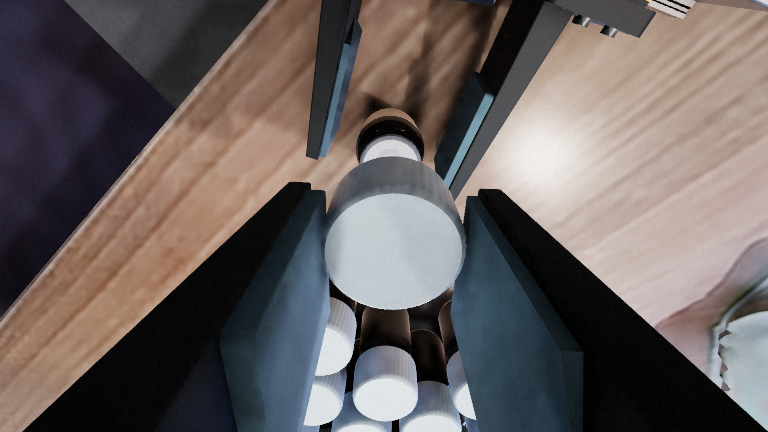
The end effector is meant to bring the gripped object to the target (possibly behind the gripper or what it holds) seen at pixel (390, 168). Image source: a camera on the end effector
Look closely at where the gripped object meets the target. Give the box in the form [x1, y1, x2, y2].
[300, 100, 500, 300]
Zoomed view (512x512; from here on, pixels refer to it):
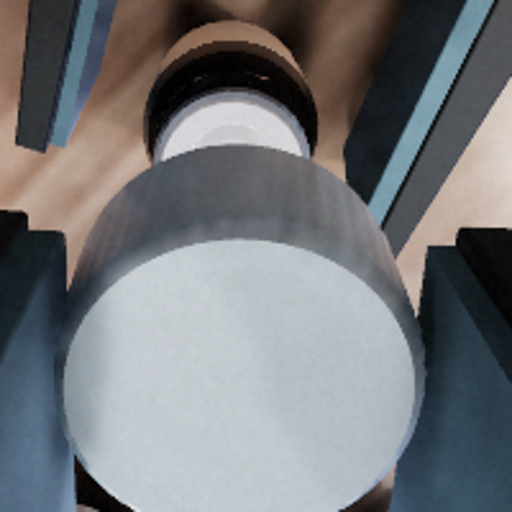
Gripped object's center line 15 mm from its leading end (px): (238, 392)
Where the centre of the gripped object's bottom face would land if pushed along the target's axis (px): (231, 191)
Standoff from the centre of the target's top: 0.0314 m

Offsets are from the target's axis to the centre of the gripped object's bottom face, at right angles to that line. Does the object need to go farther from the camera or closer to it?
Closer to the camera, by 2.1 mm.

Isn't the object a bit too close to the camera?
No
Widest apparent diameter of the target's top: 144 px
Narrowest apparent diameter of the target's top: 138 px
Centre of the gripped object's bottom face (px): (235, 296)
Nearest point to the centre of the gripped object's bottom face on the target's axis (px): (236, 273)
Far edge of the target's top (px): (234, 242)
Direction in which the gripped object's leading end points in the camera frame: [0.01, -0.46, 0.89]

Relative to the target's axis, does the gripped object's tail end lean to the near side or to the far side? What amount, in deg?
Far side, 3.7°

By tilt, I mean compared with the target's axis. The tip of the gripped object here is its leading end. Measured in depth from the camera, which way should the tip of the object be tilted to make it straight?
Away from the camera
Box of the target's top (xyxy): [160, 101, 304, 242]
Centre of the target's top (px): (232, 174)

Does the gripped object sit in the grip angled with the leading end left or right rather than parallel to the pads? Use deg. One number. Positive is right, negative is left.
-0.3
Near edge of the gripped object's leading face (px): (229, 142)
